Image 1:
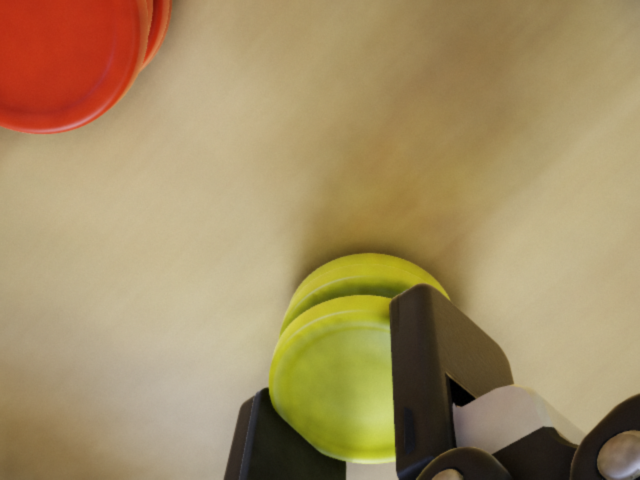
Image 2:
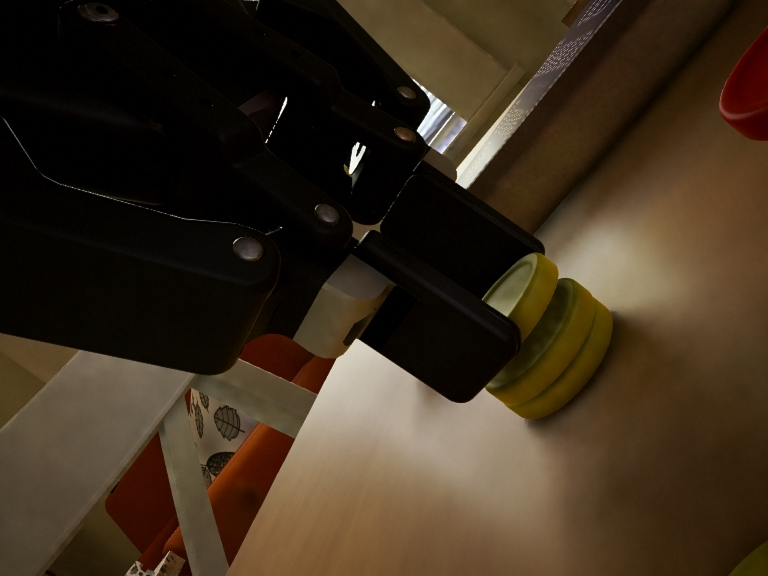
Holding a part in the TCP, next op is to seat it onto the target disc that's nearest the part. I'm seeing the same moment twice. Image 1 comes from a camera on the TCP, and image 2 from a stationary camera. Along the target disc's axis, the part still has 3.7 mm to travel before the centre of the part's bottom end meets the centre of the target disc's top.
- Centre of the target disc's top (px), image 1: x=368, y=358
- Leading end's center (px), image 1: x=365, y=372
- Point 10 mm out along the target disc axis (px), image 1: x=366, y=393
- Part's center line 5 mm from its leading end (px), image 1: x=364, y=391
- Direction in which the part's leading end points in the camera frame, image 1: [0.09, -0.47, 0.88]
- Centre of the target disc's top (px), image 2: x=525, y=332
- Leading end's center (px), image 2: x=512, y=321
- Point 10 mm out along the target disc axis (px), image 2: x=491, y=306
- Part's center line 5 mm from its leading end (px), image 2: x=495, y=309
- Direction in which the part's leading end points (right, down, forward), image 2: [0.81, 0.59, 0.06]
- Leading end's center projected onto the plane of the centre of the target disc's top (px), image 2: x=525, y=331
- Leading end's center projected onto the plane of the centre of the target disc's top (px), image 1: x=366, y=359
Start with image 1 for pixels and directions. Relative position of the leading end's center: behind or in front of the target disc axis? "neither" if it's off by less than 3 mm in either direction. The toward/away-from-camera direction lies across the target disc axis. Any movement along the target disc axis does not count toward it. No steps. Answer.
neither
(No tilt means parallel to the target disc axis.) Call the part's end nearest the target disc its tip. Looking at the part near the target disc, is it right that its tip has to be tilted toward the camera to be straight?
No
